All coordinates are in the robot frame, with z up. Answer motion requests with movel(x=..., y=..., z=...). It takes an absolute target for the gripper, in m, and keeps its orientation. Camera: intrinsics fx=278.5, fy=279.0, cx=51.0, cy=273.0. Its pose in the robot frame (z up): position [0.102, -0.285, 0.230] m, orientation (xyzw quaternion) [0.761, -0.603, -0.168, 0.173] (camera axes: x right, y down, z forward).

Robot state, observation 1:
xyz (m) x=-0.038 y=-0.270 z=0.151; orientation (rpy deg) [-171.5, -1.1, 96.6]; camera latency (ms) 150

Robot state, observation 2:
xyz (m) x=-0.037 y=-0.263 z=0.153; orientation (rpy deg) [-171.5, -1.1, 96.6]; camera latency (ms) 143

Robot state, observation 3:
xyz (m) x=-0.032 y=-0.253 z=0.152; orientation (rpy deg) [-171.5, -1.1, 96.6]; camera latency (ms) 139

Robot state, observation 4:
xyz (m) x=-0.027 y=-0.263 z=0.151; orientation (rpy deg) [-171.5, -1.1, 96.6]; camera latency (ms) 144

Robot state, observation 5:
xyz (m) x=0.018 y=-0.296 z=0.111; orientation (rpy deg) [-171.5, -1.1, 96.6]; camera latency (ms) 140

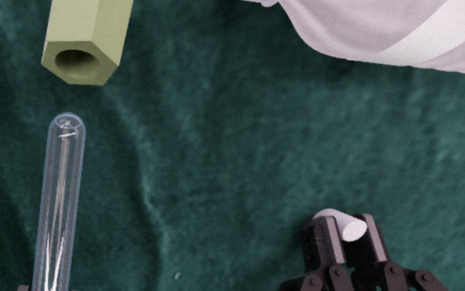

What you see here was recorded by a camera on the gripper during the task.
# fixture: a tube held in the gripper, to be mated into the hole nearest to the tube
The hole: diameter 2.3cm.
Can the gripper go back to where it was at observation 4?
movel(x=-0.027, y=-0.263, z=0.151)

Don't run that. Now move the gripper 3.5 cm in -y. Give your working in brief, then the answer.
Now at x=0.018 y=-0.296 z=0.111
Move by x=0.000 y=-0.035 z=0.000
x: 0.018 + 0.000 = 0.018
y: -0.296 - 0.035 = -0.331
z: 0.111 + 0.000 = 0.111
Answer: movel(x=0.018, y=-0.331, z=0.111)

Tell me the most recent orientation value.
[-171.5, -1.1, 96.6]
